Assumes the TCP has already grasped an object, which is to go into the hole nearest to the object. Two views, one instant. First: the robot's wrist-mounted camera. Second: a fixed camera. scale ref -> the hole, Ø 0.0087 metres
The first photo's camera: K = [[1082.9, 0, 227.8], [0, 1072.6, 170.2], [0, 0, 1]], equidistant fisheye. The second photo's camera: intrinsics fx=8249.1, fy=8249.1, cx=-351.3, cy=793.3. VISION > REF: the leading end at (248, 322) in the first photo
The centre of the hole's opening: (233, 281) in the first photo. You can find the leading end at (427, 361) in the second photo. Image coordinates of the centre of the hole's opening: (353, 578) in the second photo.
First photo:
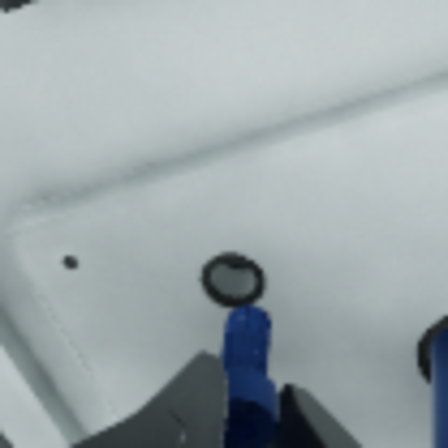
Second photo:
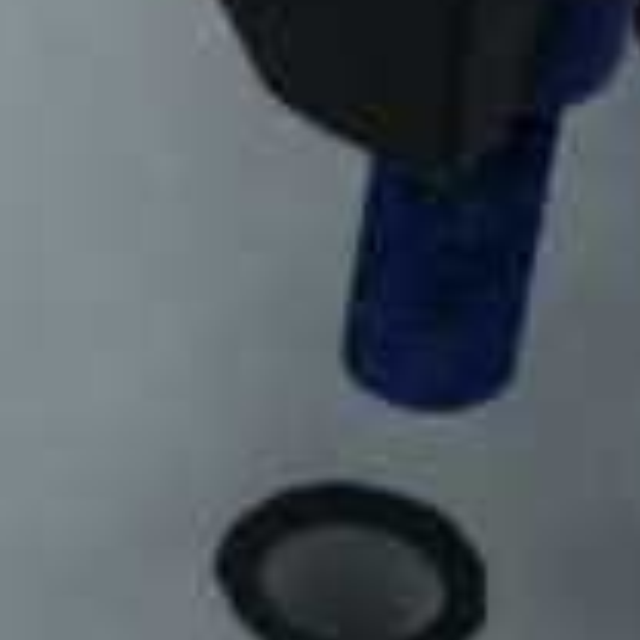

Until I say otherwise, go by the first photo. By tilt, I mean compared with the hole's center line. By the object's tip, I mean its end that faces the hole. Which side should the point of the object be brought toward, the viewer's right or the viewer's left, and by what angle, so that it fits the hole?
The viewer's right, 4°
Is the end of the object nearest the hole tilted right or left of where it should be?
left
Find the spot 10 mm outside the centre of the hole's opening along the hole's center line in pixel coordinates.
(225, 312)
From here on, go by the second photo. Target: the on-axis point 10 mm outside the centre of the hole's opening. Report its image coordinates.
(380, 434)
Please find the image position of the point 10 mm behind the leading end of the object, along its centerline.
(456, 201)
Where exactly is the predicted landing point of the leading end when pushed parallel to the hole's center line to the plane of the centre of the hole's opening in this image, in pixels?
(396, 520)
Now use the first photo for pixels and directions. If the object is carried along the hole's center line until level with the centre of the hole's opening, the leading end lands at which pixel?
(256, 287)
